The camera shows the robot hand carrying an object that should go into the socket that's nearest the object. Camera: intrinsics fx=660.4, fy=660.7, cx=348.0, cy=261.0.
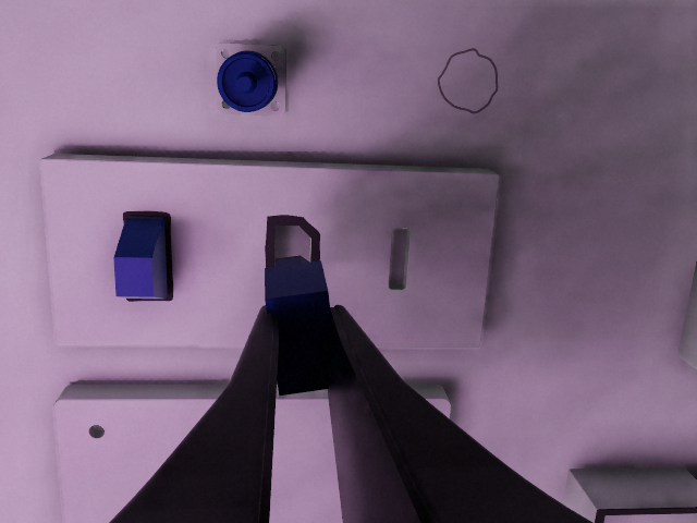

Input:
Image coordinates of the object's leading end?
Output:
[296, 290]
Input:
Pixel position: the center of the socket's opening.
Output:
[292, 259]
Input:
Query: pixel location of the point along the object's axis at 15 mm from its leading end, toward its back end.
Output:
[299, 318]
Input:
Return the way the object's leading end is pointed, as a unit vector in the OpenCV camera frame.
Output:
[-0.12, -0.35, 0.93]
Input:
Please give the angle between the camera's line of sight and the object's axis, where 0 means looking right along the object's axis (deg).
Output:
23
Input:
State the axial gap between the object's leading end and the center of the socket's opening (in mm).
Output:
24.7
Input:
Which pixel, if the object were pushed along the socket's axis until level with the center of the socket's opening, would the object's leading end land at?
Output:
[294, 259]
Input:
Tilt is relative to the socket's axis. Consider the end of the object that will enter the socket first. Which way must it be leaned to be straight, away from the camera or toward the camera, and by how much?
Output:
Away from the camera, 4°
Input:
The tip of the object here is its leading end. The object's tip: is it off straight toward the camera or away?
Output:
Toward, by 4°.
